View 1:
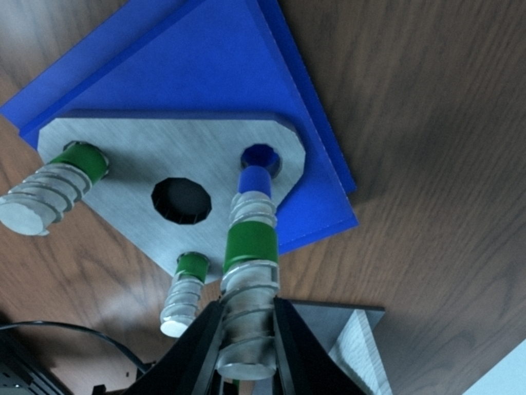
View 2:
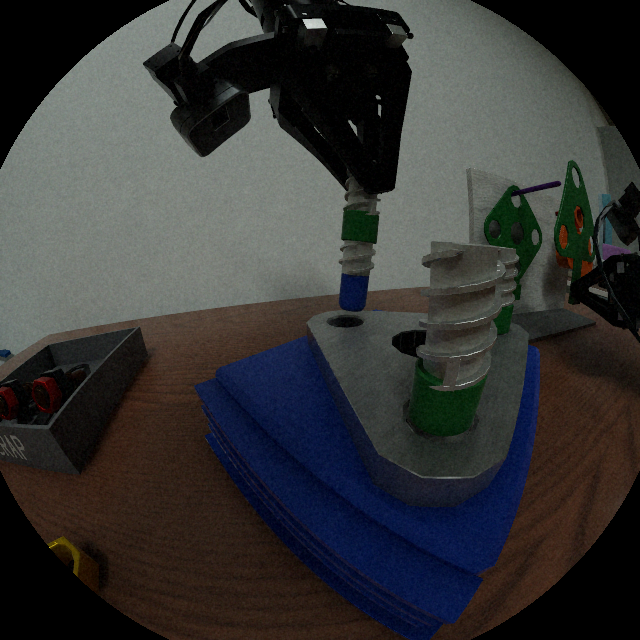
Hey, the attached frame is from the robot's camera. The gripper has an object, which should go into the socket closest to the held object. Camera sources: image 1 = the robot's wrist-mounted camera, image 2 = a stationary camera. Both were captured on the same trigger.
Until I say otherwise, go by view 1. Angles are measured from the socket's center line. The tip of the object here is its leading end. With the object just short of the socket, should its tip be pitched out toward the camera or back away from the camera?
Back away from the camera

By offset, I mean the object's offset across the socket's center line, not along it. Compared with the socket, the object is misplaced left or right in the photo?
Left

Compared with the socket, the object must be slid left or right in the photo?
Right

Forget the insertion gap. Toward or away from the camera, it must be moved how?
Toward the camera
